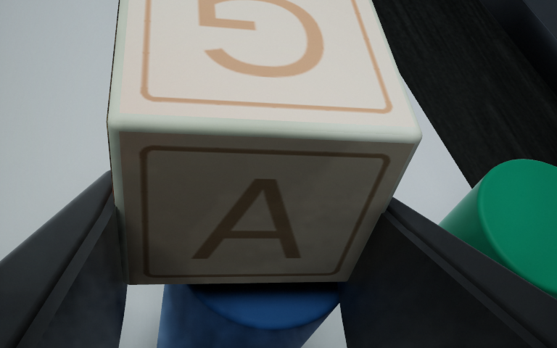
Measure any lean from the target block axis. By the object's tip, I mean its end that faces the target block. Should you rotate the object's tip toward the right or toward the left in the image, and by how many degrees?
Toward the left, 3°

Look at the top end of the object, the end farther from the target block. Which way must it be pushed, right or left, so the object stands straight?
Right

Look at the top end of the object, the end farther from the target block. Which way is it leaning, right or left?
Left

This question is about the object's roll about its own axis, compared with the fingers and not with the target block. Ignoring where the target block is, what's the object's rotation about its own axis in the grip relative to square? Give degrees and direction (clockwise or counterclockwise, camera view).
3° counterclockwise

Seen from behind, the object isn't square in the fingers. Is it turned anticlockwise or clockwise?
anticlockwise

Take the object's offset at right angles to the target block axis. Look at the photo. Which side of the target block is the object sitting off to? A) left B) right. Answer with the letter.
A

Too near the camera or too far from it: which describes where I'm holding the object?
Too far from it.

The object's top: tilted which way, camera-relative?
Away from the camera.
